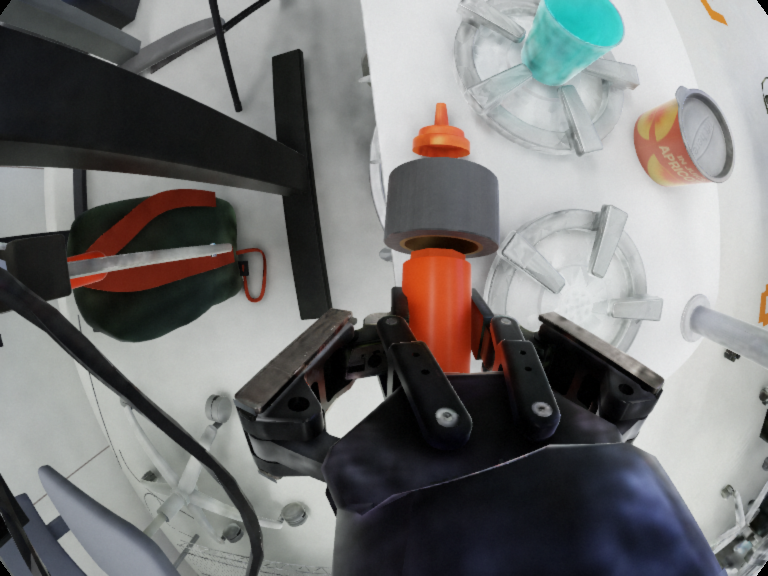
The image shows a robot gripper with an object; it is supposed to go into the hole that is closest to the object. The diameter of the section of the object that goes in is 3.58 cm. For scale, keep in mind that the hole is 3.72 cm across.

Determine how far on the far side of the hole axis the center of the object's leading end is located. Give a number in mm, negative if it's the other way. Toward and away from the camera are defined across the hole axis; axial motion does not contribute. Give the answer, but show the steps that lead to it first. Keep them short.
Leading end at (437, 256), hole at (441, 246)
Gap along the axis ≈ 3.5 mm
Pushed straight in, it lands at (437, 249)
Its miss has a component of 3.5 px to the far side
Scale that way ≈ 0.46 px/mm
Offset = 3.5 / 0.46 = 7.6 mm
So: 7.6
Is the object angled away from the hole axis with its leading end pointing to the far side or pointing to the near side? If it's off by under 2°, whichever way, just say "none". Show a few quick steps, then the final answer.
If it were straight, the object would be seen about 78° from end-on
It's seen about 74° from end-on
Its tail end leans 78 - 74 = 4° to the near side, so its leading end points to the far side
So: far side
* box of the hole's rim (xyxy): [404, 236, 478, 254]
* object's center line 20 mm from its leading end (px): (436, 294)
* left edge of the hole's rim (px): (404, 244)
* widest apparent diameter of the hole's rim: 74 px
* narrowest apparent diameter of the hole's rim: 18 px
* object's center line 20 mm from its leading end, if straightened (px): (434, 294)
